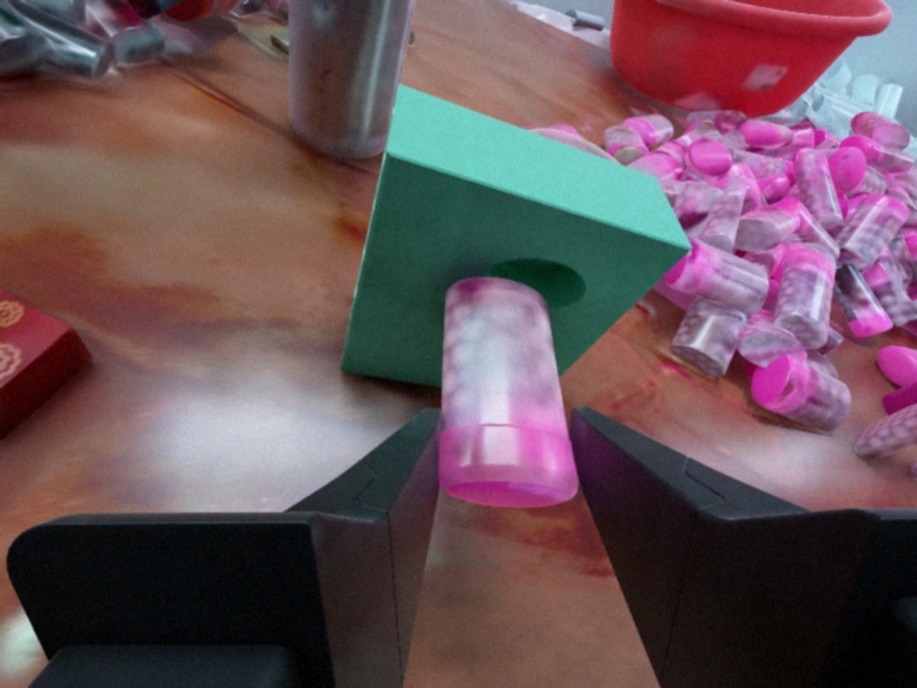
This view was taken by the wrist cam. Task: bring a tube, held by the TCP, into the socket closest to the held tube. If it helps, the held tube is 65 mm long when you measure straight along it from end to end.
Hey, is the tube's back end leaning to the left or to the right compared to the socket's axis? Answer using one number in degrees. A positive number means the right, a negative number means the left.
-1.2

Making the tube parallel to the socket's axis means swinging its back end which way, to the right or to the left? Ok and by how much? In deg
Right, 1.2 degrees

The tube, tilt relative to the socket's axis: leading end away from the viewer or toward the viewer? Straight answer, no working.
Toward

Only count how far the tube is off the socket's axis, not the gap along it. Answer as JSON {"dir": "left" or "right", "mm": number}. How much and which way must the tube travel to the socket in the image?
{"dir": "right", "mm": 13.4}
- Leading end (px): [498, 298]
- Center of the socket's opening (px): [537, 283]
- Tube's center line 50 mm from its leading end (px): [508, 441]
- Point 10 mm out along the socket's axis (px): [541, 305]
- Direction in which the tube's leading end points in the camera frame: [0.01, -0.82, 0.57]
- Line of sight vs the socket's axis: 46.5 degrees
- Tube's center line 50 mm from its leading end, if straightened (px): [511, 439]
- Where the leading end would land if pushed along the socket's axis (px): [497, 287]
